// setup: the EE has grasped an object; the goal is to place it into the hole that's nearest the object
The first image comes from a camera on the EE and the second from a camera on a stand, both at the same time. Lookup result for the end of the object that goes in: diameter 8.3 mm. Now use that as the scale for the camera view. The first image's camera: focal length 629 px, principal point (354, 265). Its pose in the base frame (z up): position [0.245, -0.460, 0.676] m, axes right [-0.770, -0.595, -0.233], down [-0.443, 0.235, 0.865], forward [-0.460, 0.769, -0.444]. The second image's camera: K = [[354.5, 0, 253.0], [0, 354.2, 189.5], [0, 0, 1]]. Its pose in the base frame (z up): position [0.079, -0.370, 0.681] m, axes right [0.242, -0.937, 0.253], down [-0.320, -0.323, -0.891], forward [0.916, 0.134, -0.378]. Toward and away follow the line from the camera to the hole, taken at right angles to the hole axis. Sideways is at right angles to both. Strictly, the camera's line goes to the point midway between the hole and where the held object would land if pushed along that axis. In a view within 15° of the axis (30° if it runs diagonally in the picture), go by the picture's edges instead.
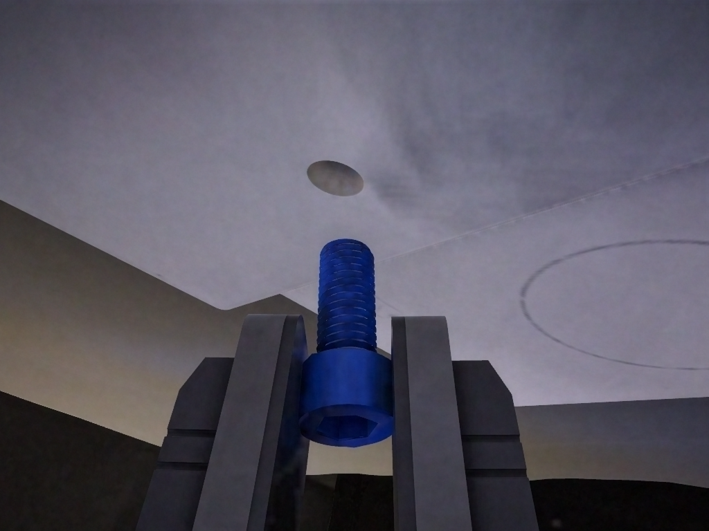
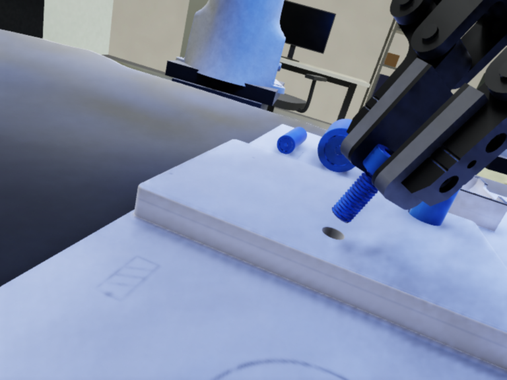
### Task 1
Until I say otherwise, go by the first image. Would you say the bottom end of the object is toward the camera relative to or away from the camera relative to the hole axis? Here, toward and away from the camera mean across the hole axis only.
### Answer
Away

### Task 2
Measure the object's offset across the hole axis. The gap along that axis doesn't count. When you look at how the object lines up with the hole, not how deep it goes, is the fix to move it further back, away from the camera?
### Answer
No

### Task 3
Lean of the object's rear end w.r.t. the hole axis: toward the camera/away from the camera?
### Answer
Toward

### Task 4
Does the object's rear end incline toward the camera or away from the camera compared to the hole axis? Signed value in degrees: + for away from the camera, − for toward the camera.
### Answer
-14

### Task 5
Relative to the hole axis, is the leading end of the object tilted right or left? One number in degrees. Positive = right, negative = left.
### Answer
-12

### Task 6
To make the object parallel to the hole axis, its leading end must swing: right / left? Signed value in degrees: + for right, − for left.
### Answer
12

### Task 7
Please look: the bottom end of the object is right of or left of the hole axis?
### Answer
Right

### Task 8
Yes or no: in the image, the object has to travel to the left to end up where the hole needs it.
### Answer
Yes
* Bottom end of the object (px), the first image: (347, 255)
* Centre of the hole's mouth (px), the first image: (335, 179)
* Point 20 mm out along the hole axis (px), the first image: (300, 292)
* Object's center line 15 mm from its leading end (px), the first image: (347, 338)
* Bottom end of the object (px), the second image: (340, 215)
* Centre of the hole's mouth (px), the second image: (333, 233)
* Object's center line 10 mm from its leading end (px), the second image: (358, 195)
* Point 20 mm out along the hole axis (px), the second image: (351, 187)
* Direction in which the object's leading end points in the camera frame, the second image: [-0.51, 0.73, 0.46]
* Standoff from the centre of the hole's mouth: 10.5 mm
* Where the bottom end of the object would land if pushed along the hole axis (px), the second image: (330, 239)
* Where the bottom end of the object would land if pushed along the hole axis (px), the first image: (362, 200)
